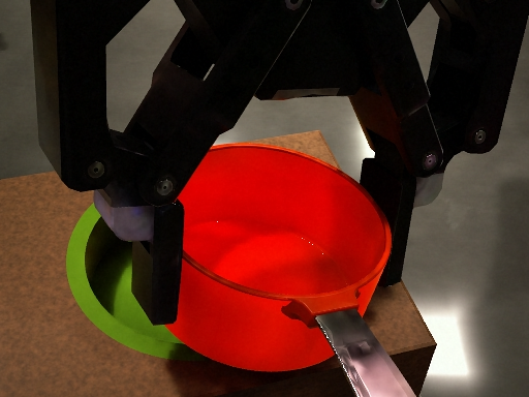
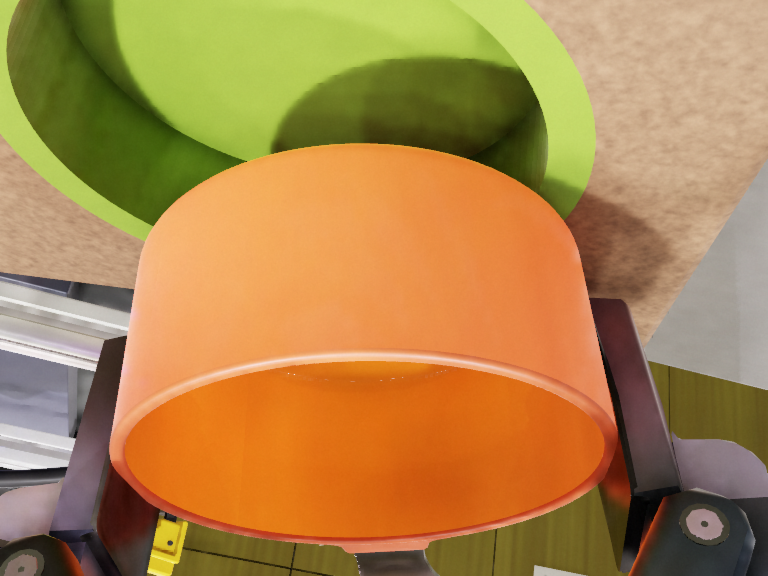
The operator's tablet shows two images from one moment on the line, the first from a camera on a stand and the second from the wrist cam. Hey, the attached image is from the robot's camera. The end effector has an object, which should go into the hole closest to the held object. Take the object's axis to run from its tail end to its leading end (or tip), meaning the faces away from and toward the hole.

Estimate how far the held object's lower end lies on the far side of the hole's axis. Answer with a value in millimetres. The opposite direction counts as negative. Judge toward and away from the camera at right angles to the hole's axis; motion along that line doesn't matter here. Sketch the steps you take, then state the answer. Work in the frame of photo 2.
Photo 2: leading end at (362, 276), hole at (279, 141)
Photo 1: leading end at (253, 291), hole at (195, 253)
Let g be the gap along the axis, d the offset away from photo 2's camera, and s the offset to the right in photo 2
s ≈ 16.4 mm
In photo 2 it looks 18.0 mm out along the axis: 0.82 g + 0.57 d - 0.04 s = 18.0
In photo 1 it looks -12.2 mm out along the axis: 0.67 g - 0.74 d + 0.08 s = -12.2
Solving: g = 6.2 mm, d = 23.8 mm
So: +23.8

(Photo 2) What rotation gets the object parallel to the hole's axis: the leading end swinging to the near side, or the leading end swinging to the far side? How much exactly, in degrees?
6 degrees to the near side

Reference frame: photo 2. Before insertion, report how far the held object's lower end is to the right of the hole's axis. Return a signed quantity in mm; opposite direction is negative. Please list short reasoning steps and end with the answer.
Leading end at (362, 276), hole at (279, 141)
Gap along the axis ≈ 6.2 mm
Pushed straight in, it lands at (368, 243)
Its miss has a component of 106.0 px right
Scale that way ≈ 6.47 px/mm
Offset = 106.0 / 6.47 = 16.4 mm
So: +16.4

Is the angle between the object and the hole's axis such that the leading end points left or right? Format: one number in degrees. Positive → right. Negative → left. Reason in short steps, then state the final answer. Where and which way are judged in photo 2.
Leading end at (362, 276)
30 mm back along its center line: (364, 448)
If it were straight, that would be at (333, 451)
The difference has a component of 28.7 px right
At about 6.72 px/mm, that's 28.7 / 6.72 = 4.3 mm
Its tail end leans asin(4.3 / 30) = 8° that way, so its leading end points left
So: -8

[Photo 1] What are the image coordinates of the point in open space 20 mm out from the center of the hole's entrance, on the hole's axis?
(196, 212)

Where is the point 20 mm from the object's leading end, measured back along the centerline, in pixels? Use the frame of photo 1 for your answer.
(265, 245)

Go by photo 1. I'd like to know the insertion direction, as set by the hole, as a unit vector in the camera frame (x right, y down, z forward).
[-0.07, 0.71, 0.70]

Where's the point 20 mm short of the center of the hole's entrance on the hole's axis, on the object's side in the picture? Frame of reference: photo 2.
(251, 263)

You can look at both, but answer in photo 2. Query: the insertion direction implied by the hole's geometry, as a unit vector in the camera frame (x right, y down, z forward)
[0.13, -0.88, 0.45]

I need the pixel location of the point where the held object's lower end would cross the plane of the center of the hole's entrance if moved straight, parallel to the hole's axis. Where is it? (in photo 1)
(252, 303)

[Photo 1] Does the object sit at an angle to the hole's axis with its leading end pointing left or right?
Left

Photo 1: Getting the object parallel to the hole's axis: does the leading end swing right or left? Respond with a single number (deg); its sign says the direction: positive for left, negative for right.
-7
